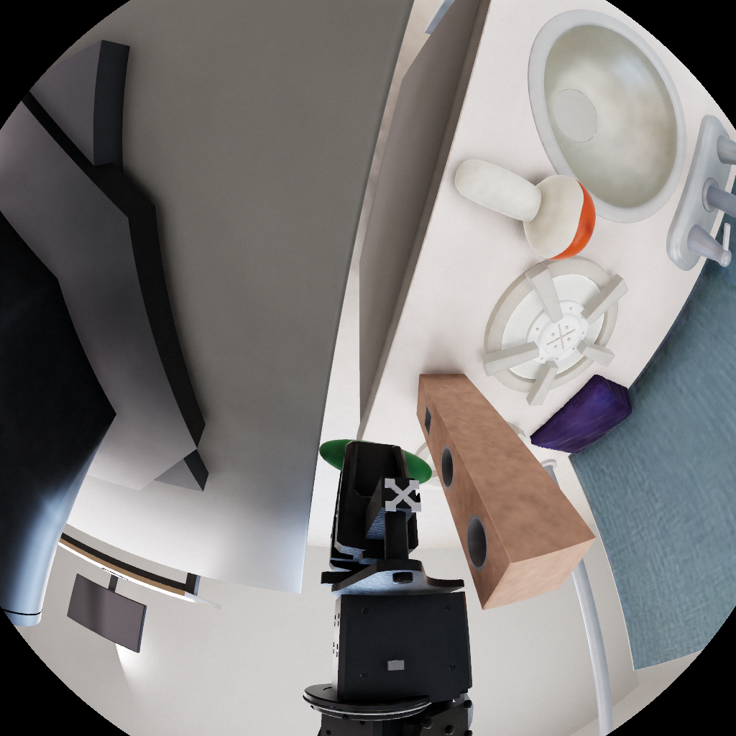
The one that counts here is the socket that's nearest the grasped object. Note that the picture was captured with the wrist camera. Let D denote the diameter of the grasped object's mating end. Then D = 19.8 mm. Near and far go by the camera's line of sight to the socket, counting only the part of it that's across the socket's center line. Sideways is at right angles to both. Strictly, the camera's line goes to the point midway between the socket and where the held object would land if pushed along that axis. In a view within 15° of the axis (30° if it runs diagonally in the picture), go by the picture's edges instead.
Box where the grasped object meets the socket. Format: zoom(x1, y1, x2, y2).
zoom(300, 360, 560, 620)
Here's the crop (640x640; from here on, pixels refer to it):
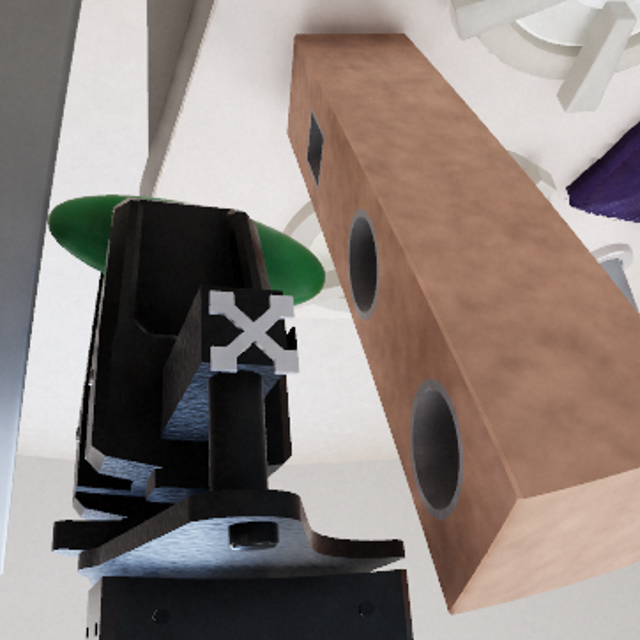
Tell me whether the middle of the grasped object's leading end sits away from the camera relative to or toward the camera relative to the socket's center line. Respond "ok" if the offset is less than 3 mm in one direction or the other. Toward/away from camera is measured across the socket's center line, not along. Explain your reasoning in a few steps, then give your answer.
Leading end at (325,282), socket at (362,264)
Gap along the axis ≈ 11.5 mm
Pushed straight in, it lands at (378,278)
Its miss has a component of 15.3 px toward the camera
Scale that way ≈ 1.33 px/mm
Offset = 15.3 / 1.33 = 11.5 mm
Final answer: toward
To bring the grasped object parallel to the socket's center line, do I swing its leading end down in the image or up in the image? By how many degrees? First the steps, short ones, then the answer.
Leading end at (325,282)
50 mm back along its center line: (86,226)
If it were straight, that would be at (78,288)
The difference has a component of 61.5 px up in the image
At about 4.92 px/mm, that's 61.5 / 4.92 = 12.5 mm
Its tail end leans asin(12.5 / 50) = 14° that way, so its leading end points down in the image
Final answer: up, 14°
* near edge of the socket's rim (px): (376,262)
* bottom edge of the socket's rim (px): (364,312)
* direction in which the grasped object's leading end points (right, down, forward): [0.97, 0.25, 0.00]
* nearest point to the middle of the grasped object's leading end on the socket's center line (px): (312,267)
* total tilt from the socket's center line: 15°
